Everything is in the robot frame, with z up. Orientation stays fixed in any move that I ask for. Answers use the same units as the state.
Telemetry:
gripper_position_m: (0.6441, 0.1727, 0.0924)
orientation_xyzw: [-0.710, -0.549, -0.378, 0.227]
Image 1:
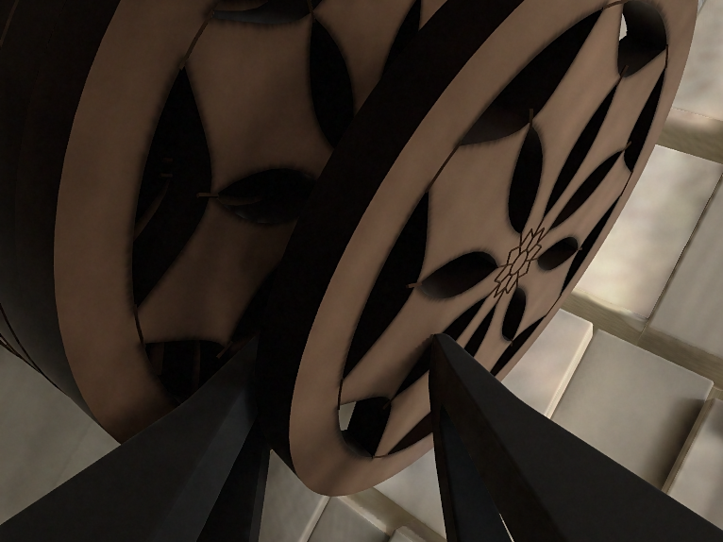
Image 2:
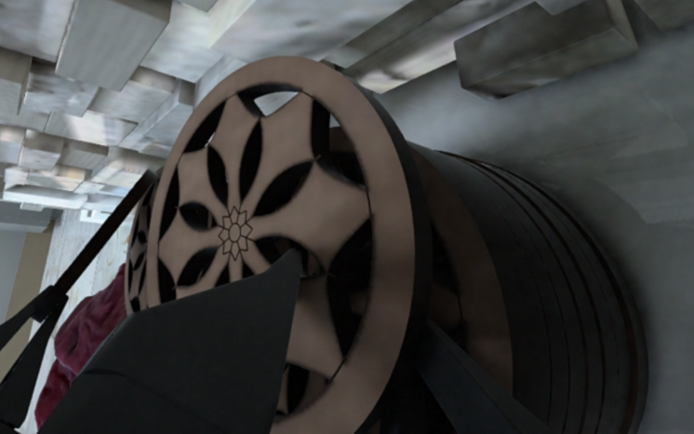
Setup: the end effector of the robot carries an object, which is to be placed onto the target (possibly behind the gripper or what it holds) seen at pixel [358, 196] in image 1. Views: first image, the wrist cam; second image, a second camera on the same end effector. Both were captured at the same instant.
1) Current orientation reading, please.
[-0.710, -0.549, -0.378, 0.227]
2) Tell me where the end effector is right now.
(0.6441, 0.1727, 0.0924)
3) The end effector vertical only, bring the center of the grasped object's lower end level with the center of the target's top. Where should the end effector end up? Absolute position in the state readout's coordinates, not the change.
(0.6441, 0.1727, 0.0686)
